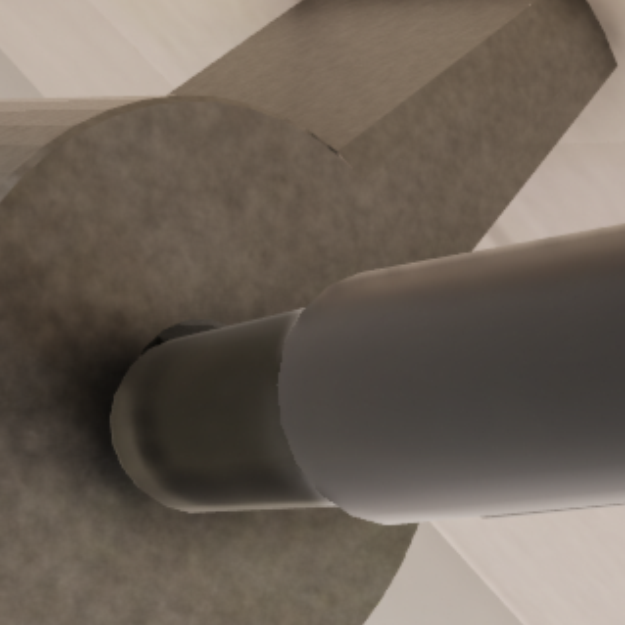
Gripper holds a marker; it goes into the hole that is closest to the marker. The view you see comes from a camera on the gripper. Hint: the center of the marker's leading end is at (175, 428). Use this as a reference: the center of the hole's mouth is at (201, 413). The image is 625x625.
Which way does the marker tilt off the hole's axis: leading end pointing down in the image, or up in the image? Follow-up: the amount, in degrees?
Down, 6°

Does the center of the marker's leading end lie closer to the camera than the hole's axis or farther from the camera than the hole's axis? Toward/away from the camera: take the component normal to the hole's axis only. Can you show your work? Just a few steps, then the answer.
Leading end at (175, 428), hole at (201, 413)
Gap along the axis ≈ 1.5 mm
Pushed straight in, it lands at (163, 427)
Its miss has a component of 36.7 px closer to the camera
Scale that way ≈ 11.01 px/mm
Offset = 36.7 / 11.01 = 3.3 mm
Answer: Closer

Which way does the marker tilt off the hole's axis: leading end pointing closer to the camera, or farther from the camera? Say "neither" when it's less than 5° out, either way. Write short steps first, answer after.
If it were straight, the marker would be seen about 36° from end-on
It's seen about 26° from end-on
Its tail end leans 36 - 26 = 10° closer to the camera, so its leading end points farther from the camera
Answer: Farther
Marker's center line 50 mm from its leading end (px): (536, 379)
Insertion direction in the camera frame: [-0.77, -0.03, 0.64]
